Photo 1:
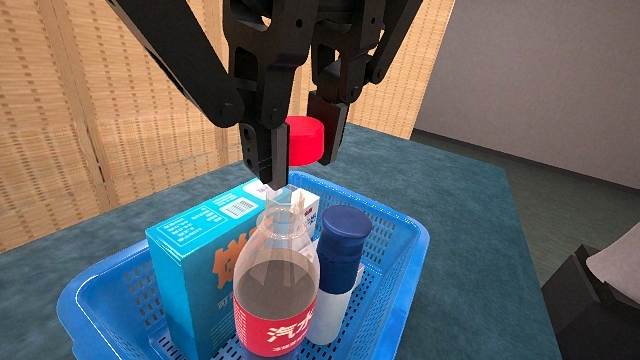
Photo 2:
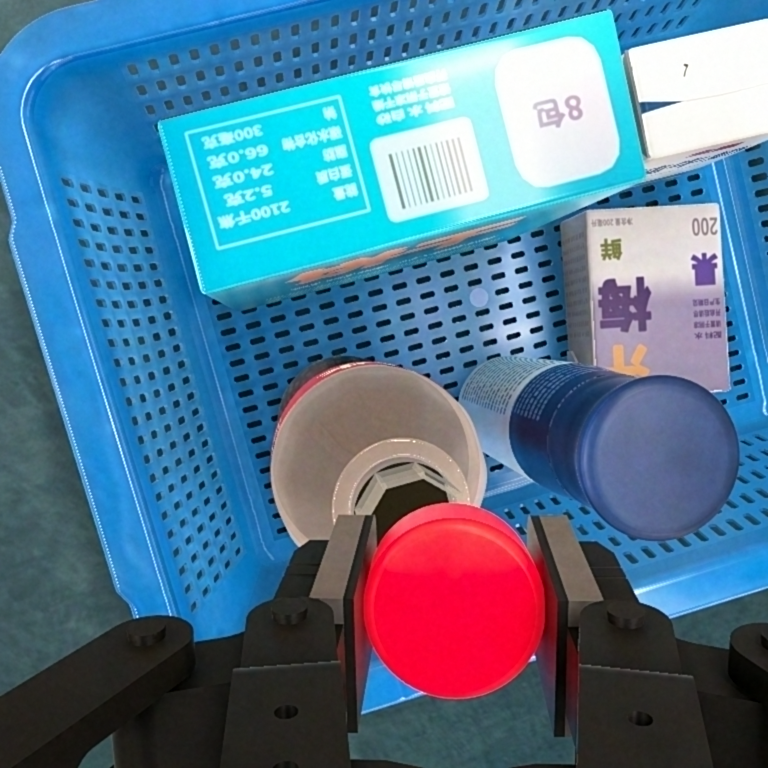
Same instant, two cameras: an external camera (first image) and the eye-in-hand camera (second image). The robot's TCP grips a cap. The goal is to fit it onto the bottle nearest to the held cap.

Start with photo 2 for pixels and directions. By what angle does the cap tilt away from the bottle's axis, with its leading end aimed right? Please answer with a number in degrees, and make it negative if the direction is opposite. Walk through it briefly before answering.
Leading end at [451, 582]
10 mm back along its center line: [453, 599]
If it were straight, that would be at [462, 600]
The difference has a component of 9.5 px left
At about 5.89 px/mm, that's 9.5 / 5.89 = 1.6 mm
Its back end leans asin(1.6 / 10) = 9° that way, so its leading end points right
Answer: 9
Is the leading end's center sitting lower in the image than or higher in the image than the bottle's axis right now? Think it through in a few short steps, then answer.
Leading end at [451, 582], bottle at [416, 528]
Gap along the axis ≈ 27.2 mm
Pushed straight on, it lands at [425, 544]
Its miss has a component of 16.9 px toward the bottom of the picture
Scale that way ≈ 4.7 px/mm
Offset = 16.9 / 4.7 = 3.6 mm
Answer: Lower
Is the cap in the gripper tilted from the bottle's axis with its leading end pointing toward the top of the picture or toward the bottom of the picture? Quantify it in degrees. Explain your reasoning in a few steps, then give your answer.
Leading end at [451, 582]
10 mm back along its center line: [453, 599]
If it were straight, that would be at [462, 600]
The difference has a component of 1.2 px toward the top of the picture
At about 5.89 px/mm, that's 1.2 / 5.89 = 0.2 mm
Its back end leans asin(0.2 / 10) = 1° that way, so its leading end points toward the bottom of the picture
Answer: Down, 1 degree
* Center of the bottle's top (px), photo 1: [285, 193]
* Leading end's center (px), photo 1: [296, 153]
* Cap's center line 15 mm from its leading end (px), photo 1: [295, 127]
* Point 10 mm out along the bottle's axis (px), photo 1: [286, 179]
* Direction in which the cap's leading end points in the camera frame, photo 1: [-0.02, 0.83, 0.56]
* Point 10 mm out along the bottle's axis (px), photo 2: [424, 539]
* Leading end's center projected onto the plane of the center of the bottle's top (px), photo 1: [291, 195]
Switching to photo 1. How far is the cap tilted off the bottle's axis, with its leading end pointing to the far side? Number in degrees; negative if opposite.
5
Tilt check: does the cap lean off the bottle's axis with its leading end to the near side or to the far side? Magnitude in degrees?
Far side, 5 degrees
